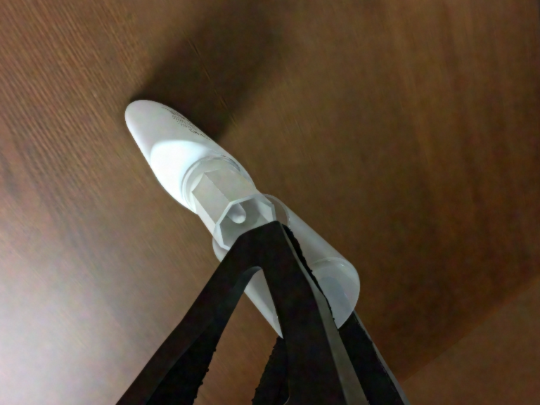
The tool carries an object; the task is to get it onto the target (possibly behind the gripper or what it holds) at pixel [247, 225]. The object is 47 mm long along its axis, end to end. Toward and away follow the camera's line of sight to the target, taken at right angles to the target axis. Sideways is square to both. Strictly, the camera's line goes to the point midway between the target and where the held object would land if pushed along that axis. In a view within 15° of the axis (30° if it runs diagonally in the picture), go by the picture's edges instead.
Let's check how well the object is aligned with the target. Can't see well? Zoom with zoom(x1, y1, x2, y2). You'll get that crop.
zoom(190, 180, 310, 300)
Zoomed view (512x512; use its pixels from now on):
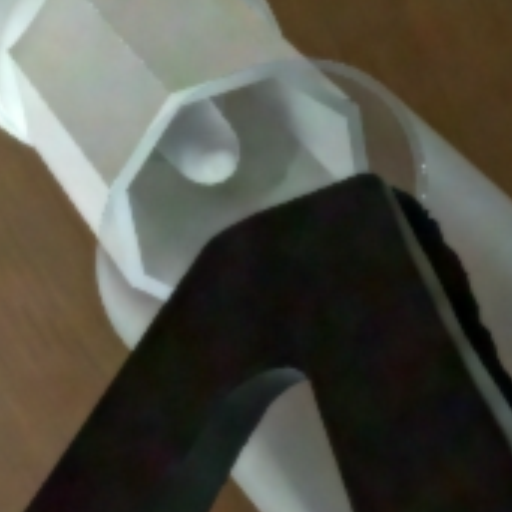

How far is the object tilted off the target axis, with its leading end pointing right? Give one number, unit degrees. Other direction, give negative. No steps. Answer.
-1

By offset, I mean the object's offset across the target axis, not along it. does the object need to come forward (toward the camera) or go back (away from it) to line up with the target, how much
back, 2 mm

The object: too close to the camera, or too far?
Too close

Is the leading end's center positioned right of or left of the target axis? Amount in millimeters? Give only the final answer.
0 mm

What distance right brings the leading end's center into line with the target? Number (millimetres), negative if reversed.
0

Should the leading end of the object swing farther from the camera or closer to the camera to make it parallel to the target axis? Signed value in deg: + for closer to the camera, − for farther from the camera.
-4

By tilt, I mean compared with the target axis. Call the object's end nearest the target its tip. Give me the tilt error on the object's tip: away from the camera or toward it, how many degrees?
Toward the camera, 4°
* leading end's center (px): [266, 224]
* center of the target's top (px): [245, 195]
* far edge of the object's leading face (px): [355, 326]
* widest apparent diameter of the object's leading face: 364 px
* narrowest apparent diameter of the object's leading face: 284 px
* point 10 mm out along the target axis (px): [287, 242]
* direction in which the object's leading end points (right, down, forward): [-0.46, -0.40, 0.80]
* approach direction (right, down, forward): [-0.40, -0.37, 0.84]
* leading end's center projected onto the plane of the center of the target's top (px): [233, 187]
